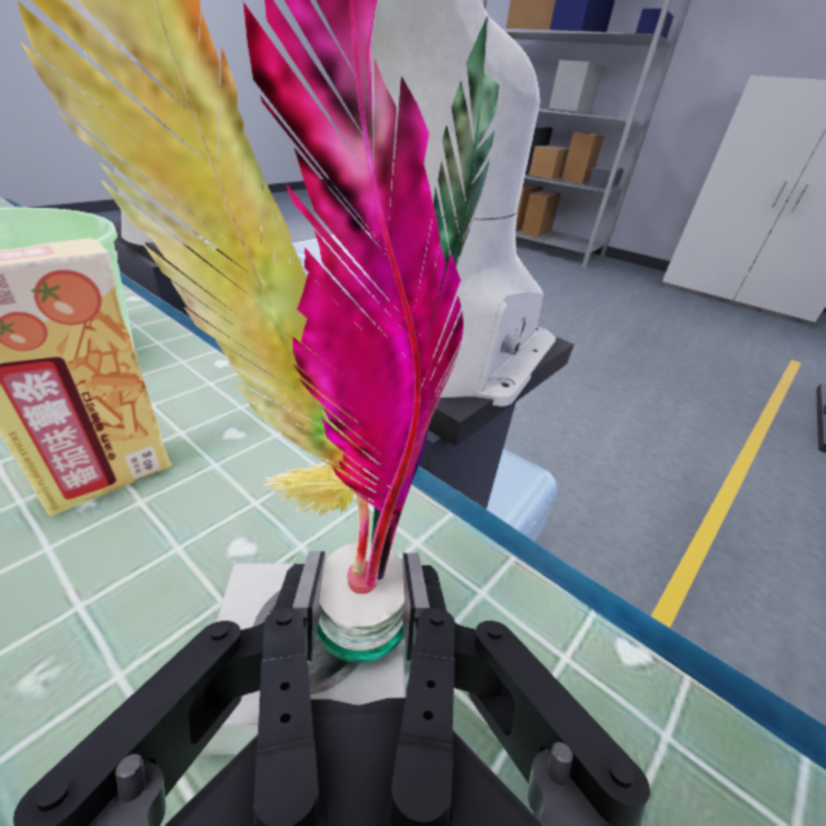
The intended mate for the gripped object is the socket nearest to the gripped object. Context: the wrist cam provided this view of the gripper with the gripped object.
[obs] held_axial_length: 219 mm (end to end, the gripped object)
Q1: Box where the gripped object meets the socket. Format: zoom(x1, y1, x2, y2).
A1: zoom(30, 280, 520, 770)
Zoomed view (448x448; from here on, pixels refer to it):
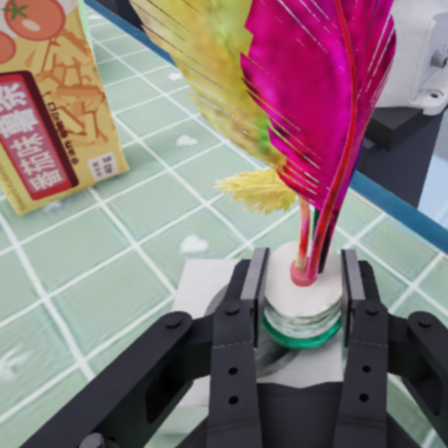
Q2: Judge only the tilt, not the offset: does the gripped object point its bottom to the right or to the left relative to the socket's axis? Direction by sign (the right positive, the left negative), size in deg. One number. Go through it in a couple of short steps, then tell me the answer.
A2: Bottom at (304, 304)
50 mm back along its center line: (303, 239)
If it were straight, that would be at (306, 238)
The difference has a component of 2.6 px to the left
At about 2.49 px/mm, that's 2.6 / 2.49 = 1.0 mm
Its top leans asin(1.0 / 50) = 1° that way, so its bottom points to the right
Final answer: +1
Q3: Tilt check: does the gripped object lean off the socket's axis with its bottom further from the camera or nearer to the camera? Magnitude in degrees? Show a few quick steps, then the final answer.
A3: If it were straight, the gripped object would be seen about 29° from end-on
It's seen about 28° from end-on
Its top leans 29 - 28 = 1° nearer to the camera, so its bottom points further from the camera
Final answer: 1° further
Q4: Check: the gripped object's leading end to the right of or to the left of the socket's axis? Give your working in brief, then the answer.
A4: Bottom at (304, 304), socket at (257, 319)
Gap along the axis ≈ 7.6 mm
Pushed straight in, it lands at (303, 312)
Its miss has a component of 46.5 px to the right
Scale that way ≈ 2.11 px/mm
Offset = 46.5 / 2.11 = 22.0 mm
Final answer: Right
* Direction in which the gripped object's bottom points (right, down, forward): [-0.07, 0.80, 0.60]
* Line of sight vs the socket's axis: 28°
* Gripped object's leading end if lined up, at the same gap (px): (256, 311)
